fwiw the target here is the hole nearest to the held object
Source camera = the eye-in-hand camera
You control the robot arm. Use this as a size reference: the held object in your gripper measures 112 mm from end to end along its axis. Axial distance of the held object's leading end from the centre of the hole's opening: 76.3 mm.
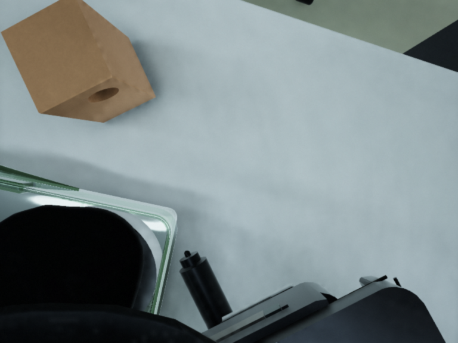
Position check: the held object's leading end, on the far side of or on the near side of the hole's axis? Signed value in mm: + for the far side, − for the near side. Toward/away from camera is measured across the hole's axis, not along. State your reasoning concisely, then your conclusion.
Leading end at [185, 250], hole at [103, 95]
Gap along the axis ≈ 76.3 mm
Pushed straight in, it lands at [110, 88]
Its miss has a component of 3.8 px to the near side
Scale that way ≈ 0.72 px/mm
Offset = 3.8 / 0.72 = 5.3 mm
=> -5.3

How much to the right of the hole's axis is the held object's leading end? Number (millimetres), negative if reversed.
+3.8

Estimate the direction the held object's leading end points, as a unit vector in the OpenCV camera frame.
[-0.44, -0.90, -0.02]

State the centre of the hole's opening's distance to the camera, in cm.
16.8 cm

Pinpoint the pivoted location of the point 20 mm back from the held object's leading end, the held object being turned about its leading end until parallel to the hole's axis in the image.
[205, 292]
